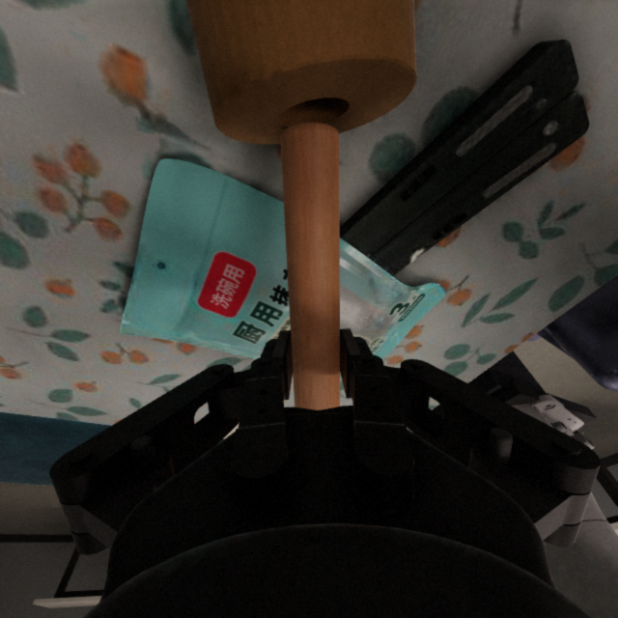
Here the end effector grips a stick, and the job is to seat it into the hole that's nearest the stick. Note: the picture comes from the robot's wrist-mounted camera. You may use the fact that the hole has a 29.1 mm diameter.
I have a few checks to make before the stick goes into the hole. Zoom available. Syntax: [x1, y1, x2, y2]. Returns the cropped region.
[130, 30, 470, 370]
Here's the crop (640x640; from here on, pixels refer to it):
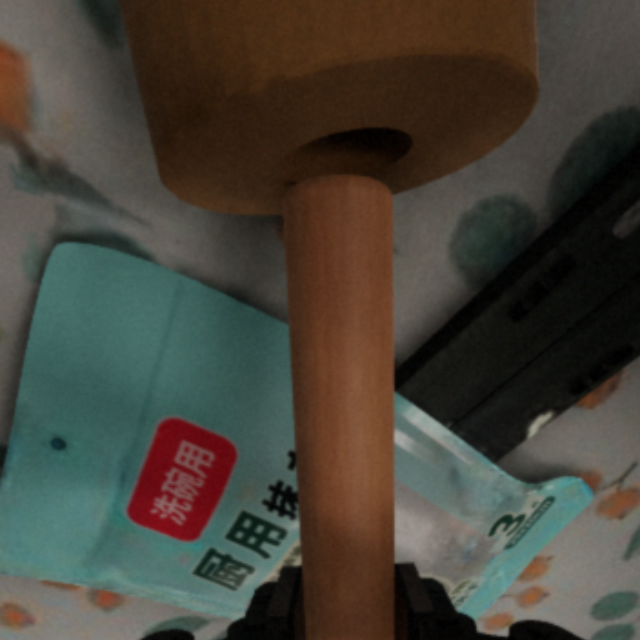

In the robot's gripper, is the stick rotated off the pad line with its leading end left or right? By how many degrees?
0°

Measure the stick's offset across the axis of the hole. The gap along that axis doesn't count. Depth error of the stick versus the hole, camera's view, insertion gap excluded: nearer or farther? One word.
farther

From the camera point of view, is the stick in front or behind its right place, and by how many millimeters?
Behind, 10 mm

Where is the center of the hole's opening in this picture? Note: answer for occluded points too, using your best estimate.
(344, 158)

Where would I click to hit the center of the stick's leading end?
(337, 189)

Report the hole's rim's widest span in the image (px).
137 px

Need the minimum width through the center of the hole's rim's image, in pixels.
48 px

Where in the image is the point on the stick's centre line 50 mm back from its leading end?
(343, 407)

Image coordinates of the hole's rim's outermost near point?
(341, 131)

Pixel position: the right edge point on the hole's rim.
(412, 144)

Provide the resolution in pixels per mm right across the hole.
4.7

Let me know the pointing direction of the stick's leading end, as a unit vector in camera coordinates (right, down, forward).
[-0.03, -0.95, -0.30]

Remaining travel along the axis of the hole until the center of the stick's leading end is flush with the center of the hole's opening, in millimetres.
3 mm

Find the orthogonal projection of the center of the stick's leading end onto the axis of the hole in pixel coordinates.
(346, 174)

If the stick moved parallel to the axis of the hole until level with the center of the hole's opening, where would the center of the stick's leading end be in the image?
(335, 175)
